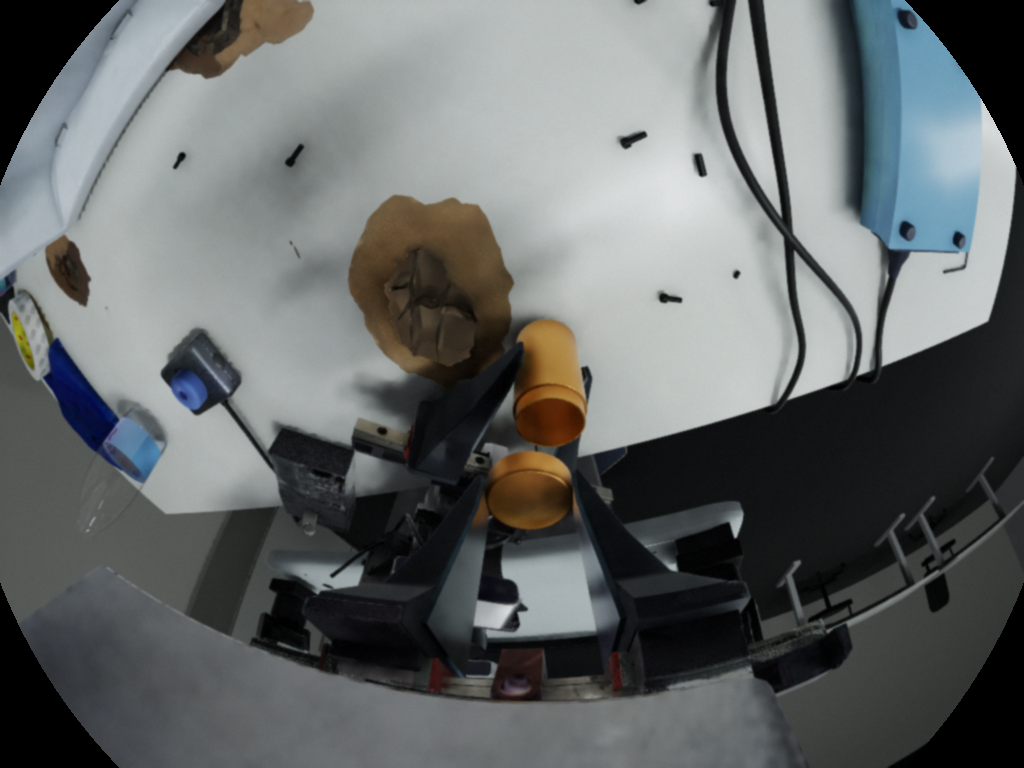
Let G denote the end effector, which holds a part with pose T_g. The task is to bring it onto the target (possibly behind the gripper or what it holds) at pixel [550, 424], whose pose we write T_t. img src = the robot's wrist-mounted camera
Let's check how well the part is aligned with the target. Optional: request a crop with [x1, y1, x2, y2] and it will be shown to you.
[450, 340, 620, 510]
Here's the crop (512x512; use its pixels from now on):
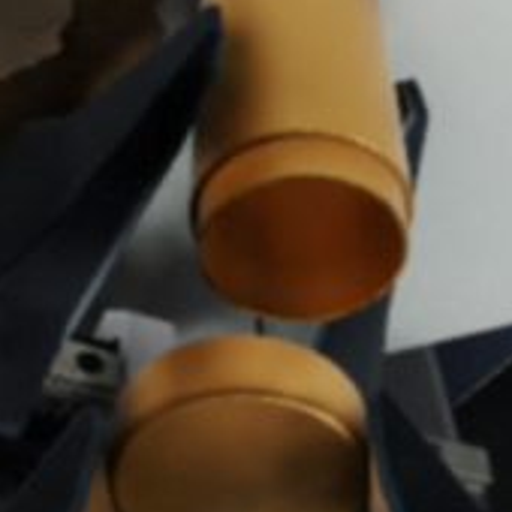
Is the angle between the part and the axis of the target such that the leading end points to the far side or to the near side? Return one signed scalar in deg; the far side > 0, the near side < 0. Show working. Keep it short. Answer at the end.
Leading end at (239, 433)
10 mm back along its center line: (239, 488)
If it were straight, that would be at (239, 498)
The difference has a component of 8.9 px to the near side
At about 4.19 px/mm, that's 8.9 / 4.19 = 2.1 mm
Its rear end leans asin(2.1 / 10) = 12° that way, so its leading end points to the far side
Answer: +12
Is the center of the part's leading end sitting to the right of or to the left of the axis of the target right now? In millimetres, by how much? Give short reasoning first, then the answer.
Leading end at (239, 433), target at (303, 253)
Gap along the axis ≈ 27.7 mm
Pushed straight on, it lands at (241, 277)
Its miss has a component of 63.0 px left
Scale that way ≈ 6.92 px/mm
Offset = 63.0 / 6.92 = 9.1 mm
Answer: left, 9.1 mm
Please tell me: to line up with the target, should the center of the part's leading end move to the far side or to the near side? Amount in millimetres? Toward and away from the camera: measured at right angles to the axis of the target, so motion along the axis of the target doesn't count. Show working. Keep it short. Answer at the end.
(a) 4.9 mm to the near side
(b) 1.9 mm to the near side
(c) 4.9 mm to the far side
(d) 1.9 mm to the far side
Leading end at (239, 433), target at (303, 253)
Gap along the axis ≈ 27.7 mm
Pushed straight on, it lands at (241, 277)
Its miss has a component of 22.9 px to the far side
Scale that way ≈ 4.72 px/mm
Offset = 22.9 / 4.72 = 4.9 mm
Answer: a
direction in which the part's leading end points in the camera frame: [0.04, -0.47, 0.88]
